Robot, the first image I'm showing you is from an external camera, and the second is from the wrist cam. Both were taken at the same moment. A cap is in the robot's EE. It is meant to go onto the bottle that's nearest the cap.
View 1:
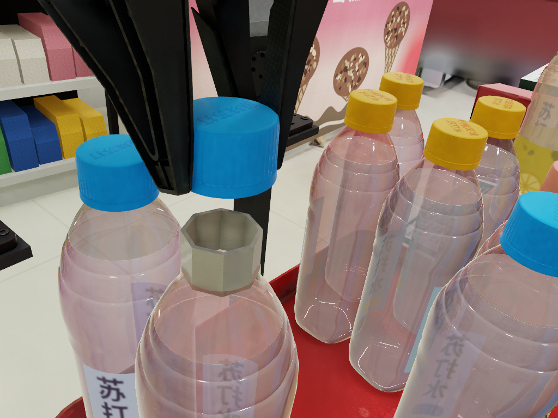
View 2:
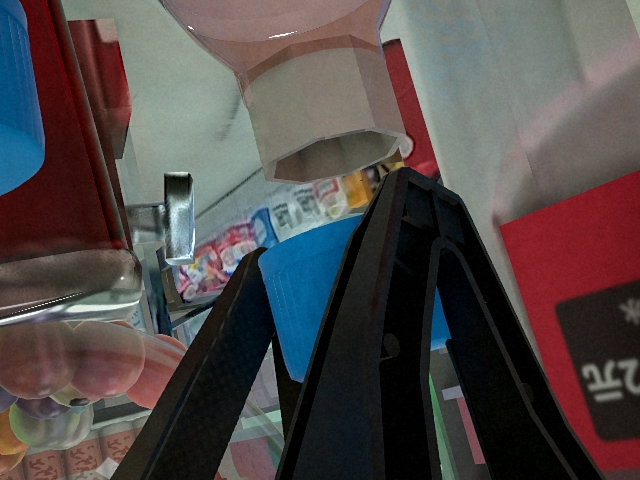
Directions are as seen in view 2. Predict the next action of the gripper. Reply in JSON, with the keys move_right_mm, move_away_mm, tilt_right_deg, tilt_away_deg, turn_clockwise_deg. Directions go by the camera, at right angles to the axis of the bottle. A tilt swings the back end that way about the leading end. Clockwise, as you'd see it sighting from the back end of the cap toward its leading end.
{"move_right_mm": 0.3, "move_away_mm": 7.7, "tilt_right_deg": 0, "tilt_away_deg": 0, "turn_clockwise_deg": 0}
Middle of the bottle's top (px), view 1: (222, 229)
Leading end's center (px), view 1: (226, 172)
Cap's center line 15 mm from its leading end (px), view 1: (227, 127)
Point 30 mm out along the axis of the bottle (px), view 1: (224, 141)
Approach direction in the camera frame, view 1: [-0.09, 0.84, 0.53]
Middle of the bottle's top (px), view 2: (334, 158)
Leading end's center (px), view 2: (354, 238)
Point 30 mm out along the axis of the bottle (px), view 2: (380, 327)
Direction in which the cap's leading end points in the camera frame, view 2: [-0.24, -0.95, 0.20]
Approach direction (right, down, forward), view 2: [-0.25, -0.95, 0.20]
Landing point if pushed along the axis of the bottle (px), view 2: (329, 144)
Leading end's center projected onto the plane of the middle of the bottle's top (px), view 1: (224, 216)

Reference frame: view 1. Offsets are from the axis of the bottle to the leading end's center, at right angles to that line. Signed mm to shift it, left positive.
0.6 mm

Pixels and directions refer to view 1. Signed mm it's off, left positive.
-0.6 mm
